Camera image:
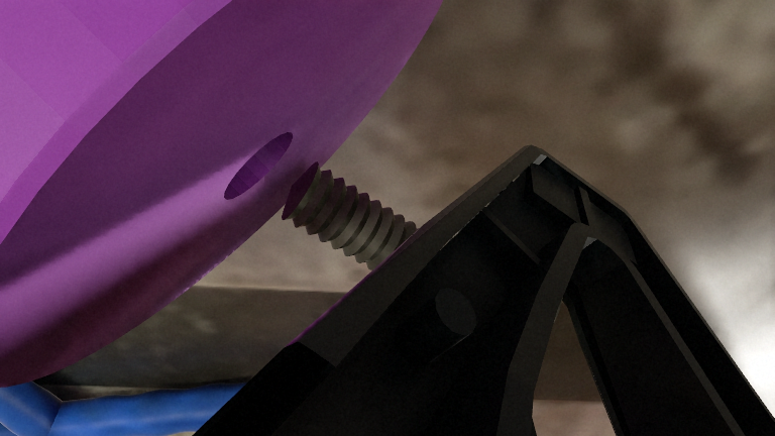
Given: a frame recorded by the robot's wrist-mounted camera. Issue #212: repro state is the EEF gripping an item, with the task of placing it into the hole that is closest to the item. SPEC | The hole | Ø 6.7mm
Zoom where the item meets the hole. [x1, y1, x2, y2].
[180, 50, 440, 310]
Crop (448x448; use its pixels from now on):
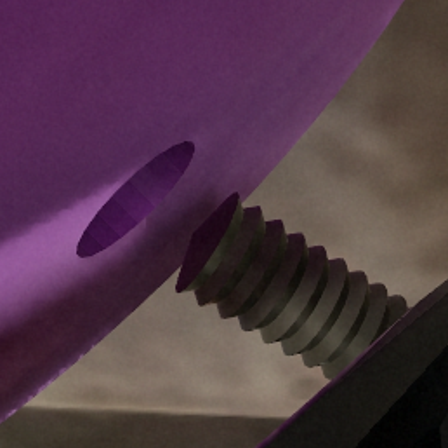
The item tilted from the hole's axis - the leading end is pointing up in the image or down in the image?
down
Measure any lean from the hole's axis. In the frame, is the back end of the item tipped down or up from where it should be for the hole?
up
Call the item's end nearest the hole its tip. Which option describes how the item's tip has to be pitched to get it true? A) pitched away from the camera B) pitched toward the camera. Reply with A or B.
A
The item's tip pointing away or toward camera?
toward
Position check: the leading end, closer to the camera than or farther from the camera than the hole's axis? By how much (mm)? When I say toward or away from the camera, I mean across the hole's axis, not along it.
farther, 7 mm
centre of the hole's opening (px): (137, 200)
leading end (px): (192, 233)
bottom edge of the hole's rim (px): (79, 257)
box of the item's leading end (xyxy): [161, 183, 224, 284]
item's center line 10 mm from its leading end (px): (355, 331)
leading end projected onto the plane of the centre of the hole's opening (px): (171, 213)
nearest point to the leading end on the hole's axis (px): (162, 224)
